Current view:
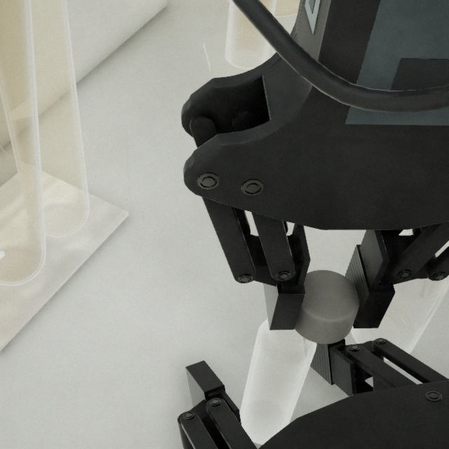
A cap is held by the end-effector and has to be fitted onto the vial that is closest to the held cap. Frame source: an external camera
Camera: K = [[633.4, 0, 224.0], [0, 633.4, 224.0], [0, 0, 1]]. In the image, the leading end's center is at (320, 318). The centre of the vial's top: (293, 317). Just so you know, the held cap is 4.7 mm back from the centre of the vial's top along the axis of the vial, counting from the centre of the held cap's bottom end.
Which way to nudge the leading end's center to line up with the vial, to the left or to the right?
Left
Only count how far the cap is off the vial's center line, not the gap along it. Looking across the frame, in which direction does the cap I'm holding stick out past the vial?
To the right.
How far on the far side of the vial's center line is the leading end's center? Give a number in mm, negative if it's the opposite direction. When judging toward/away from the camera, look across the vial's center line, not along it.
0
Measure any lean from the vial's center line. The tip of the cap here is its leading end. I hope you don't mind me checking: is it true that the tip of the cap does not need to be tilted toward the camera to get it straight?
Yes
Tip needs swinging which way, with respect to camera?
Away from the camera.
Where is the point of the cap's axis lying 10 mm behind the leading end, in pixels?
(326, 298)
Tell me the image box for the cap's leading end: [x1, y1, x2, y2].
[289, 293, 352, 345]
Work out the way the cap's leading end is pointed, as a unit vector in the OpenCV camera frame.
[-0.08, 0.71, 0.70]
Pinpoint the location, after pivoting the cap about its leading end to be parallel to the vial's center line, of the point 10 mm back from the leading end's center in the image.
(326, 299)
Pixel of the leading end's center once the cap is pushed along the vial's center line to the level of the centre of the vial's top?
(317, 326)
